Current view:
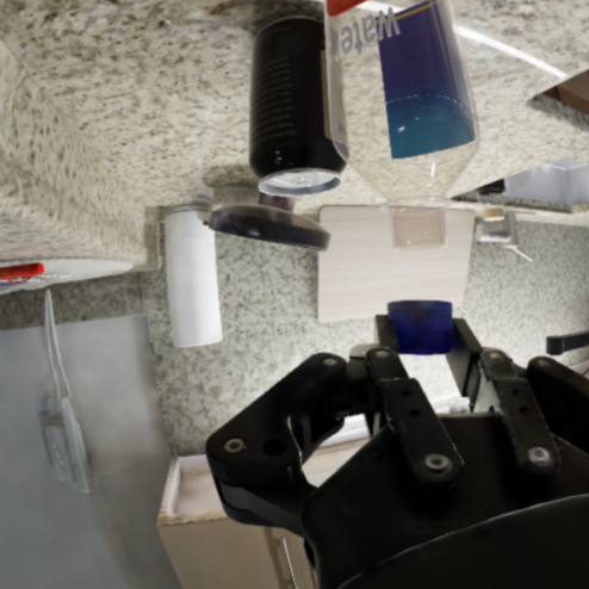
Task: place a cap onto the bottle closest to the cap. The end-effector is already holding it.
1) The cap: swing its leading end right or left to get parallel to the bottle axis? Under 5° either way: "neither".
neither
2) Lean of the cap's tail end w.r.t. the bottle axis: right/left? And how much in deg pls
Left, 4°
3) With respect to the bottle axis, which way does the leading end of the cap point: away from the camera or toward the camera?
Away
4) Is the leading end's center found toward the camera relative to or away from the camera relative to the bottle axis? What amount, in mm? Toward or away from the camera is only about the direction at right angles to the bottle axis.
Can't tell exactly from this view: probably between 4.0 mm away and 29.0 mm away. A closer look or another angle would help.
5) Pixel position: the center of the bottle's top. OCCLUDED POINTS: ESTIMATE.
[420, 247]
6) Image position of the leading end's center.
[419, 303]
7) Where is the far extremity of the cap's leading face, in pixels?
[419, 306]
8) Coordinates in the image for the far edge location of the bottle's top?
[420, 250]
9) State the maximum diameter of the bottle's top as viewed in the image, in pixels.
57 px
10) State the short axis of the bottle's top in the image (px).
5 px
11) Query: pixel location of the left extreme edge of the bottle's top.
[391, 250]
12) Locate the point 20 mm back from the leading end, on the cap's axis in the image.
[419, 346]
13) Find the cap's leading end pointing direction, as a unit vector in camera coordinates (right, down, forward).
[0.01, -1.00, 0.10]
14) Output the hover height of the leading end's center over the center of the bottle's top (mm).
25.1 mm
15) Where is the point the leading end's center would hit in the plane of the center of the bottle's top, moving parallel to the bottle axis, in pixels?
[415, 249]
